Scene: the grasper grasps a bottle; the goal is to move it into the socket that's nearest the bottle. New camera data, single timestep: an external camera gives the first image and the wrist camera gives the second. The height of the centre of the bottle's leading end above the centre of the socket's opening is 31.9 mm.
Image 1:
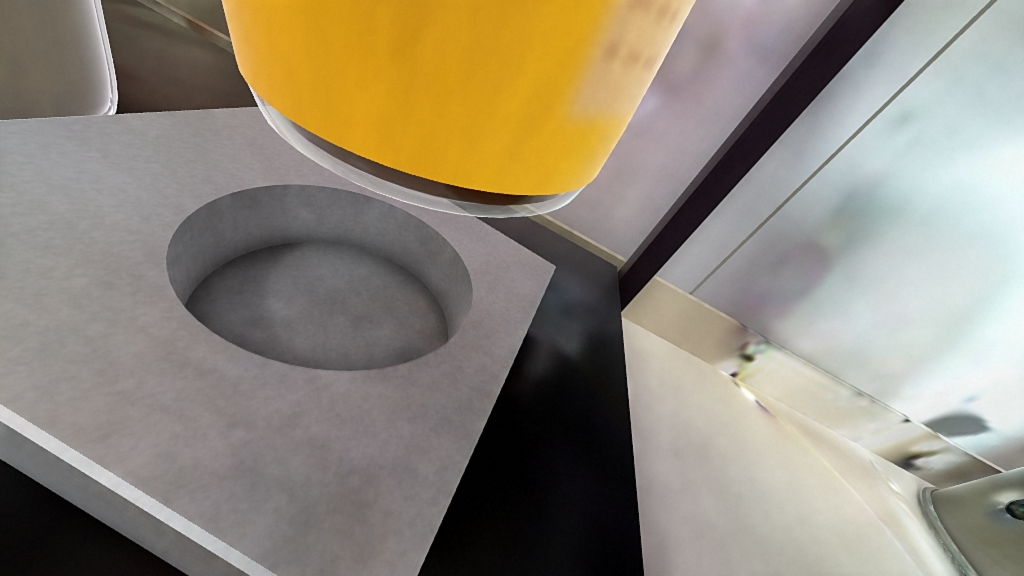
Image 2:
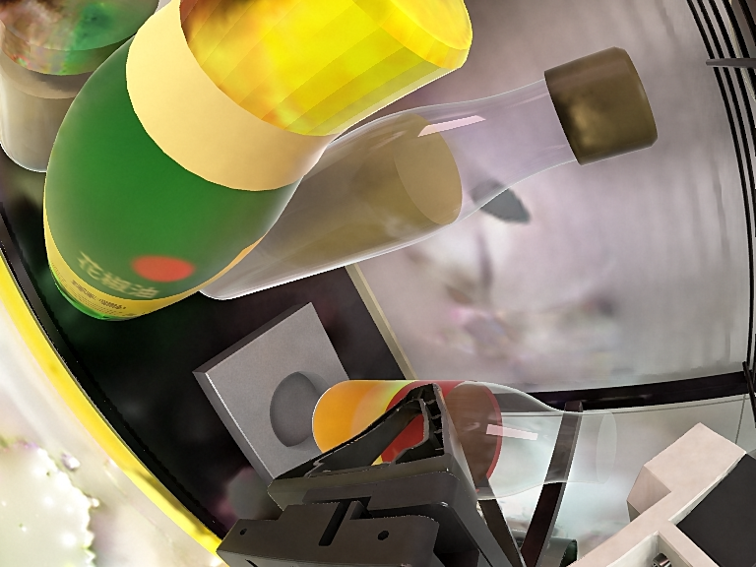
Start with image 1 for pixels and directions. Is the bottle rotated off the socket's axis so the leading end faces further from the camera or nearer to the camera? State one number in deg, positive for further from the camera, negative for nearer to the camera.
4
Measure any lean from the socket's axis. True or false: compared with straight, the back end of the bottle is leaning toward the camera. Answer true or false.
true
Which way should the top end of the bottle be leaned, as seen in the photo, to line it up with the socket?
Right
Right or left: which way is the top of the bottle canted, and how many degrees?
Left, 7 degrees
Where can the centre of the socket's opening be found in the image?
(350, 258)
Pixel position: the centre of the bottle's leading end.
(441, 132)
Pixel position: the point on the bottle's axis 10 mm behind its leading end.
(453, 66)
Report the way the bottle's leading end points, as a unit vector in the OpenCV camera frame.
[-0.32, 0.68, 0.66]
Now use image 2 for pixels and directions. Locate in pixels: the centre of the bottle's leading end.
(346, 421)
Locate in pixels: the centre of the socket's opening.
(304, 411)
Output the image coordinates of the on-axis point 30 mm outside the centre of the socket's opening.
(333, 415)
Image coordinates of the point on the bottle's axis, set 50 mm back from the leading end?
(400, 431)
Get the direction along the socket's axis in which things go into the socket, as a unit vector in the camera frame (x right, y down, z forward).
[-0.74, 0.16, 0.66]
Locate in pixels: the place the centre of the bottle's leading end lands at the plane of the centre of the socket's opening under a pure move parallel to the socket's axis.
(314, 417)
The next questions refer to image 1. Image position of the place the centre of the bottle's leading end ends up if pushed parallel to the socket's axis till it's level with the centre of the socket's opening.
(395, 271)
